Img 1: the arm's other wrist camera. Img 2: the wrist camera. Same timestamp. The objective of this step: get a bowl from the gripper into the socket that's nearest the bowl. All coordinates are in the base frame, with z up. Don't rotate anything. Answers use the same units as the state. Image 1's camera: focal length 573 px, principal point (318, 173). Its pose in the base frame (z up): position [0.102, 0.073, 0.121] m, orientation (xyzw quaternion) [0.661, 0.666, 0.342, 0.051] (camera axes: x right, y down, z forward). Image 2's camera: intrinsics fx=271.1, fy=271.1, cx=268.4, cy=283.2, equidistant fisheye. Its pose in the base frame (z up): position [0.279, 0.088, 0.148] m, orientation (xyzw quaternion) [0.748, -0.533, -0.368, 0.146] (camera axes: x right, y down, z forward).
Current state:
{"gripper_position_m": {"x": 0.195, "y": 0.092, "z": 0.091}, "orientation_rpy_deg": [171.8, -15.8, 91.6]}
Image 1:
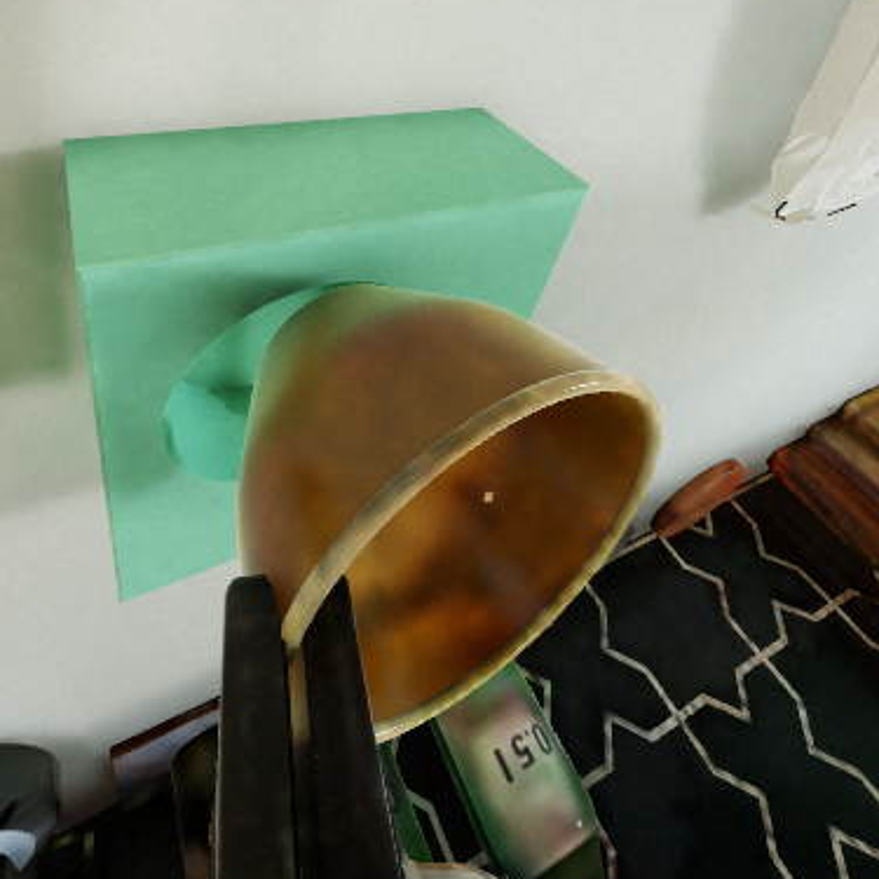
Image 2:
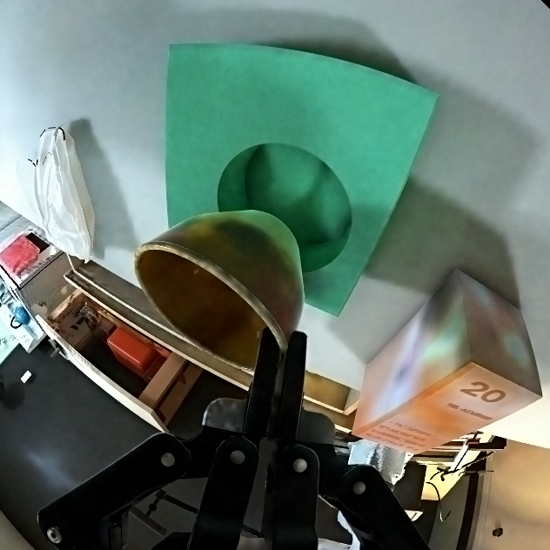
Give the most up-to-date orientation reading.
[171.8, -15.8, 91.6]
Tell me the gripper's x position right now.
0.195 m
